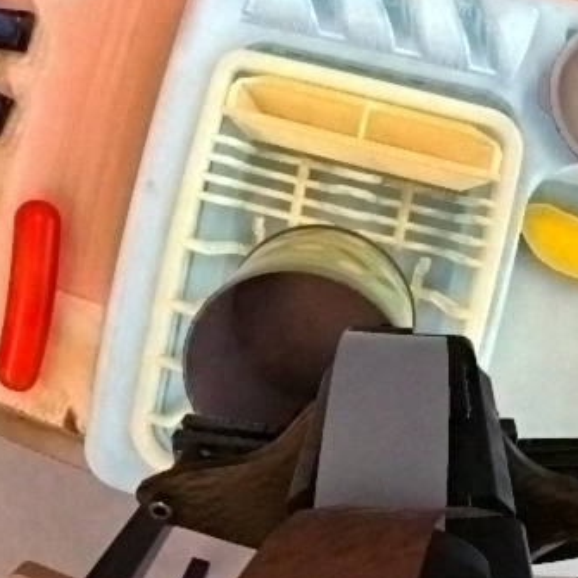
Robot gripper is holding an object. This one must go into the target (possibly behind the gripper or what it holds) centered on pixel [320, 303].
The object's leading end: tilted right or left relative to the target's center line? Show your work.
Leading end at [320, 316]
50 mm back along its center line: [297, 372]
If it were straight, that would be at [310, 345]
The difference has a component of 13.1 px left
At about 3.64 px/mm, that's 13.1 / 3.64 = 3.6 mm
Its back end leans asin(3.6 / 50) = 4° that way, so its leading end points right
Answer: Right

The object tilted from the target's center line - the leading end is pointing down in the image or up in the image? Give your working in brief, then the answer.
Leading end at [320, 316]
50 mm back along its center line: [297, 372]
If it were straight, that would be at [310, 345]
The difference has a component of 28.5 px down in the image
At about 3.5 px/mm, that's 28.5 / 3.5 = 8.1 mm
Its back end leans asin(8.1 / 50) = 9° that way, so its leading end points up in the image
Answer: Up
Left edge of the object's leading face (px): [228, 311]
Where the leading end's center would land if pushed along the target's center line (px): [323, 305]
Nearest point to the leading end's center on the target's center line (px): [316, 313]
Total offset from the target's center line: 1.7 mm
